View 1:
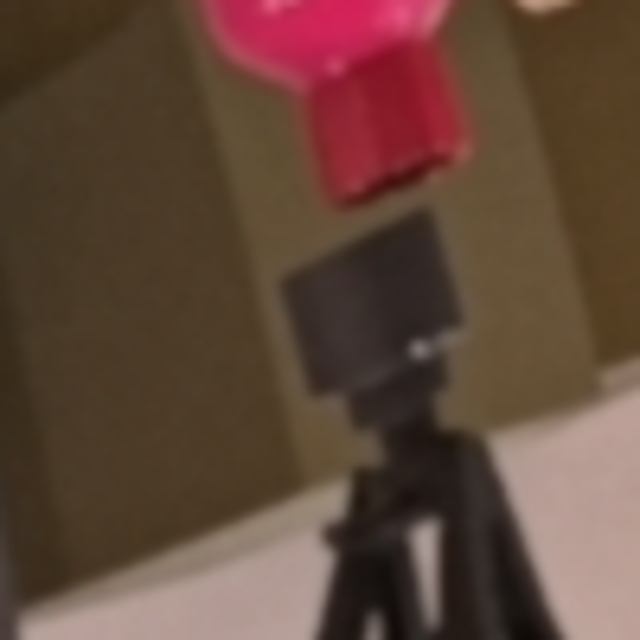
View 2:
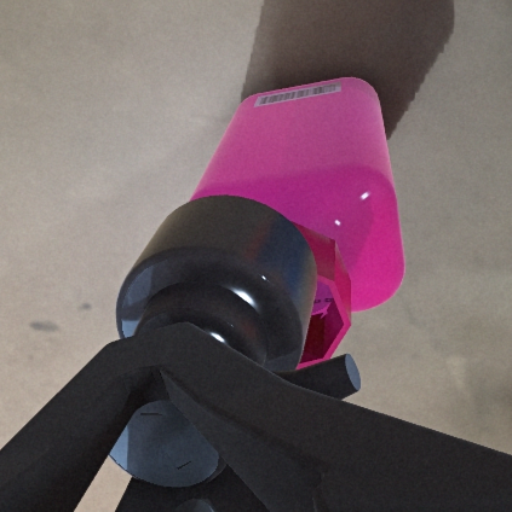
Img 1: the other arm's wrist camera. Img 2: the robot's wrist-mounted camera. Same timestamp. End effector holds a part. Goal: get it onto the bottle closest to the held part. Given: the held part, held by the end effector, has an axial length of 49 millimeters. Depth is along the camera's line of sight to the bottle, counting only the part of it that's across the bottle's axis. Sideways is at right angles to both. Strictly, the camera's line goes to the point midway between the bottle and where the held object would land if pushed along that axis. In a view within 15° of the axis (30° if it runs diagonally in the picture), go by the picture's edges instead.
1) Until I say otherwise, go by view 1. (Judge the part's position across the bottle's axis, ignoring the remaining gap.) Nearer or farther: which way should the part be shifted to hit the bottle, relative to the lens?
Nearer

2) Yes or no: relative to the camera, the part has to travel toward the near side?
Yes

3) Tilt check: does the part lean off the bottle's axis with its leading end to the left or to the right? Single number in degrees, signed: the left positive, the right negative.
2.8

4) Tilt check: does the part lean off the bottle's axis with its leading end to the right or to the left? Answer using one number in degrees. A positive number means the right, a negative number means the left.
-2.8

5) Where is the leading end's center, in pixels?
(354, 245)

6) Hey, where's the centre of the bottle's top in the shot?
(400, 179)

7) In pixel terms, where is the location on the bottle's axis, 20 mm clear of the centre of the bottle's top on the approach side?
(430, 294)

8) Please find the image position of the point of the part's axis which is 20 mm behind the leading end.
(387, 356)

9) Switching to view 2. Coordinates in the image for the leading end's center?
(231, 272)

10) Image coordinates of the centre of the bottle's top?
(282, 319)

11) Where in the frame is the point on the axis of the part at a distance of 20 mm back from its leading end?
(207, 328)

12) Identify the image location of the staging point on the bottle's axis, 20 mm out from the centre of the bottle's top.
(274, 375)

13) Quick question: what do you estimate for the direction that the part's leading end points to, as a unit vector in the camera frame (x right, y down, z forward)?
[0.25, -0.49, 0.84]

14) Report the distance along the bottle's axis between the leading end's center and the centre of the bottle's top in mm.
5.6 mm

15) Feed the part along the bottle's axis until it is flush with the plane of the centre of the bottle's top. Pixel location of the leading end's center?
(235, 259)

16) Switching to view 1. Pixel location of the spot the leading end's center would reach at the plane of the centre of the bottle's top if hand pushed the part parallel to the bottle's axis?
(346, 213)
